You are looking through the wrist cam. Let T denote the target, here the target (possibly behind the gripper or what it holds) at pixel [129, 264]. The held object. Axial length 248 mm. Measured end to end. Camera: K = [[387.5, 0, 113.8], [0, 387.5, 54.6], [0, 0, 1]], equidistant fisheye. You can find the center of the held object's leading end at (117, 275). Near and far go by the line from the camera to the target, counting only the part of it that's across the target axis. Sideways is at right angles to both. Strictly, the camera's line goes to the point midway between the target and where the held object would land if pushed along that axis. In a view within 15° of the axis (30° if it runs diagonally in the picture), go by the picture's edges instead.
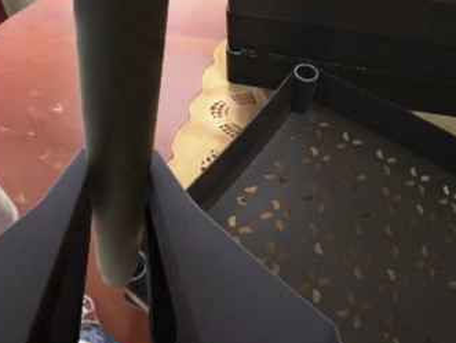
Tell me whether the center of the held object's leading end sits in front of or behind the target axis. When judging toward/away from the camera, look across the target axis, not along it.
In front
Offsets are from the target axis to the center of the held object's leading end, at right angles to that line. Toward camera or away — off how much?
5.2 mm toward the camera.
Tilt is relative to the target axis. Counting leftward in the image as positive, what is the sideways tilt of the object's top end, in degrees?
-8.6°
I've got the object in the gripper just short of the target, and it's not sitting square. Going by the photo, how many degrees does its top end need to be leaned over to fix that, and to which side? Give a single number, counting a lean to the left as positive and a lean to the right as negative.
8.6°
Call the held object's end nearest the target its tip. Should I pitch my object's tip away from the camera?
No.
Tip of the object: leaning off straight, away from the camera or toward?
Away
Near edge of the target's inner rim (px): (135, 276)
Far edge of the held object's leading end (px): (111, 262)
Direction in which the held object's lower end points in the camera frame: [0.00, 0.77, 0.63]
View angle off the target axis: 21.4°
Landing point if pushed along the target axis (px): (119, 279)
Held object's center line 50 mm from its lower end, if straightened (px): (94, 230)
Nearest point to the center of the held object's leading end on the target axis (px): (127, 259)
